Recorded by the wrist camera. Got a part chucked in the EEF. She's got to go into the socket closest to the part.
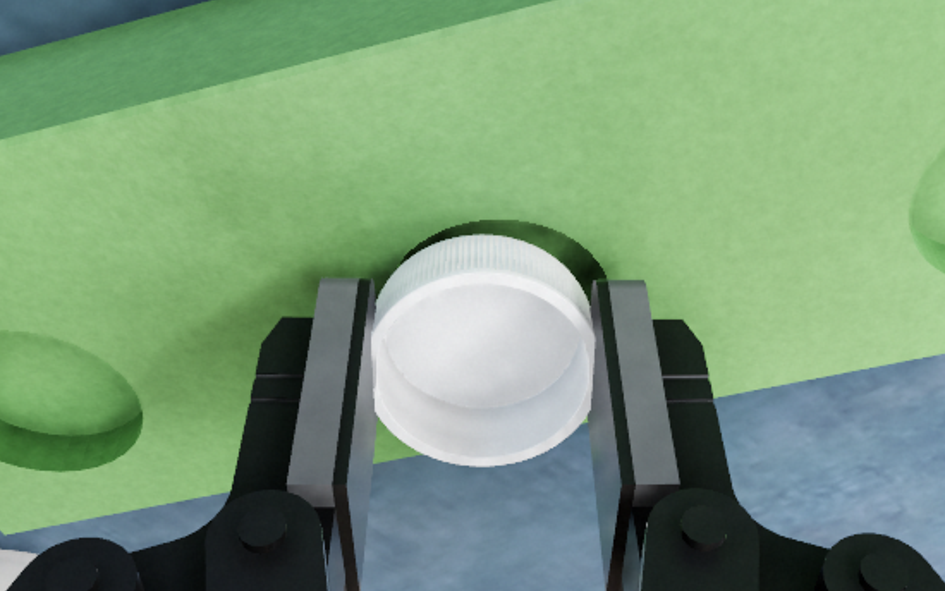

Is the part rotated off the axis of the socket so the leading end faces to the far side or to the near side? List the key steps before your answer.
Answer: Leading end at [482, 323]
10 mm back along its center line: [483, 362]
If it were straight, that would be at [482, 373]
The difference has a component of 9.6 px to the near side
At about 4.97 px/mm, that's 9.6 / 4.97 = 1.9 mm
Its tail end leans asin(1.9 / 10) = 11° that way, so its leading end points to the far side
=> far side
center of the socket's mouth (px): [498, 307]
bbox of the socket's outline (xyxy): [385, 219, 611, 384]
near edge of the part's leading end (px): [481, 229]
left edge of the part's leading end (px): [376, 324]
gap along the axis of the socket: 3.0 mm
